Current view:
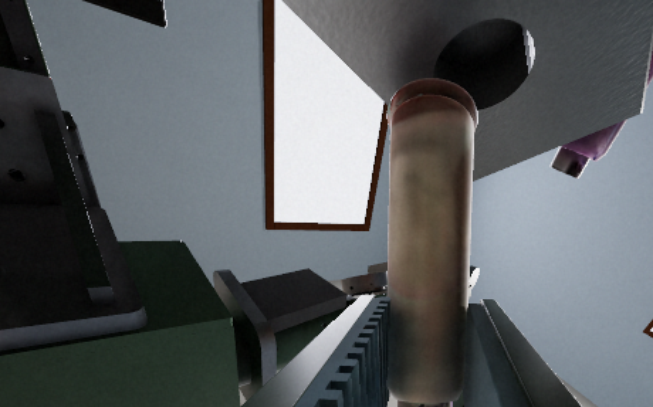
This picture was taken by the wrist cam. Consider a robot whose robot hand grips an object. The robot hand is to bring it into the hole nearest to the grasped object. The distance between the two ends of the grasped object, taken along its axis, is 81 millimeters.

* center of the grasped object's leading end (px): (432, 115)
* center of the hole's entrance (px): (482, 72)
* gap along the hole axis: 8.0 mm
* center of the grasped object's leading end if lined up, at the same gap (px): (486, 102)
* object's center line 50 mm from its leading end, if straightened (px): (457, 306)
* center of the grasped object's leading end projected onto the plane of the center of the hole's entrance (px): (428, 85)
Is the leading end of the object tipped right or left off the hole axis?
right
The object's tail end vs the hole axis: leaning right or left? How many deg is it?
left, 9°
